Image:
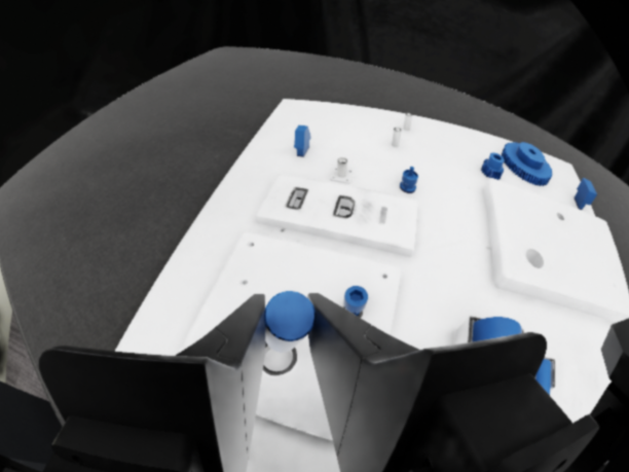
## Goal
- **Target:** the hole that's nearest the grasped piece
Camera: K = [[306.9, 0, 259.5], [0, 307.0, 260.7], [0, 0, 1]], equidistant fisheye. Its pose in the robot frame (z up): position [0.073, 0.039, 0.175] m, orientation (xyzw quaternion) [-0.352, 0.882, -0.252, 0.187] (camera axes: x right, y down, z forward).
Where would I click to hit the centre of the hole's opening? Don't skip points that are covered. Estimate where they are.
x=277, y=356

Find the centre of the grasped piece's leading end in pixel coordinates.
x=282, y=335

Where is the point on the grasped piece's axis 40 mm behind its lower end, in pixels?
x=288, y=320

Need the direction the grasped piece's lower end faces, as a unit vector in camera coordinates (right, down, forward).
[0.02, 0.36, 0.93]

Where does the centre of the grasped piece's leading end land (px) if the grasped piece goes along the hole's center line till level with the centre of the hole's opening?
x=286, y=353

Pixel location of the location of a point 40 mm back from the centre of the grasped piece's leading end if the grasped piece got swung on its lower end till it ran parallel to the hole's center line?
x=271, y=293

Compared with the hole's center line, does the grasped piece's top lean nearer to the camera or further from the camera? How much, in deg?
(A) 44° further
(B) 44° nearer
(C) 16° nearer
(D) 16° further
C

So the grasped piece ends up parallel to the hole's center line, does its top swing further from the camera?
Yes

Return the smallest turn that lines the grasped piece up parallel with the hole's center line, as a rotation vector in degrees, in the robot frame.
[5, 16, 0]

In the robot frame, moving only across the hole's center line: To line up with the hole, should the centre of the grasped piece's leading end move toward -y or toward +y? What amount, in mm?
+y, 4.5 mm

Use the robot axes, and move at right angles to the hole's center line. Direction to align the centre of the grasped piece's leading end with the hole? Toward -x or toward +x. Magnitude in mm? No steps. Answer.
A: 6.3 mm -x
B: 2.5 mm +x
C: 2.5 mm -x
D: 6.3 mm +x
B

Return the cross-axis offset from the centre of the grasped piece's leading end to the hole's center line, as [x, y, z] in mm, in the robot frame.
[2.5, 4.5, 0.0]

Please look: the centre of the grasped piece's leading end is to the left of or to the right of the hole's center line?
Right

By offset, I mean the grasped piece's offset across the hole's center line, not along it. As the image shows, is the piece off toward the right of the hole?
Yes

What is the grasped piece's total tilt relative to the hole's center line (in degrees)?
16°
